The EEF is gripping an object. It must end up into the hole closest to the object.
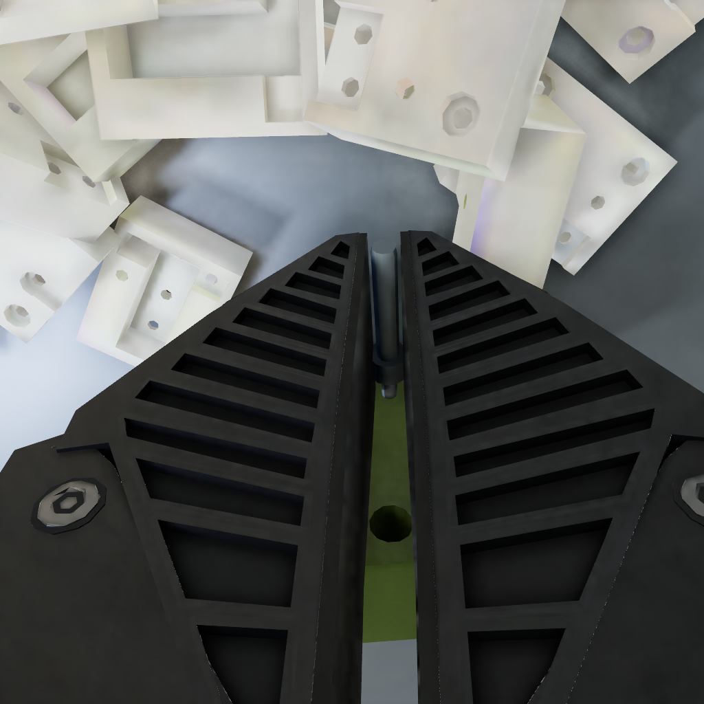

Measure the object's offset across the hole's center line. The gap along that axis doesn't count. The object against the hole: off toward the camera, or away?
away

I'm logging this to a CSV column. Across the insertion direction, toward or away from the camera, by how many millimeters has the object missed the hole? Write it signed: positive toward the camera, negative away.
-6.5

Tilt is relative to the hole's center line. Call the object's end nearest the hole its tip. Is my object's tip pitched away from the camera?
Yes.
